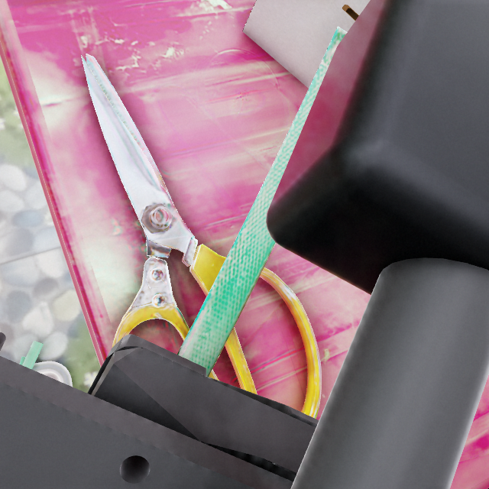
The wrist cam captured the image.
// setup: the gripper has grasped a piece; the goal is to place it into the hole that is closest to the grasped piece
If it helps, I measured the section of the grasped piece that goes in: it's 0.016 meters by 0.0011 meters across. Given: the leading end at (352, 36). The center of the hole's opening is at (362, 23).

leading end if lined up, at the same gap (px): (352, 36)
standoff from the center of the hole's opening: 8.7 mm
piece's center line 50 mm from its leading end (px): (301, 139)
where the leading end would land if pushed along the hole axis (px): (362, 23)
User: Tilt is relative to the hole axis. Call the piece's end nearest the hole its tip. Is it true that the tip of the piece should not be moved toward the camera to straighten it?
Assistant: Yes
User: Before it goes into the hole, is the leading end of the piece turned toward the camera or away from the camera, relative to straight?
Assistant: toward
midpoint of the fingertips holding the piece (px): (181, 383)
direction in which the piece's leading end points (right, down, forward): [0.44, -0.89, 0.08]
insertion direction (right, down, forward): [0.55, -0.80, 0.24]
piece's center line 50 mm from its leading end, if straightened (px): (291, 122)
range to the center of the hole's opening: 20.4 cm
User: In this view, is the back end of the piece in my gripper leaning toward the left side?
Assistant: No
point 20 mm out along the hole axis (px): (339, 54)
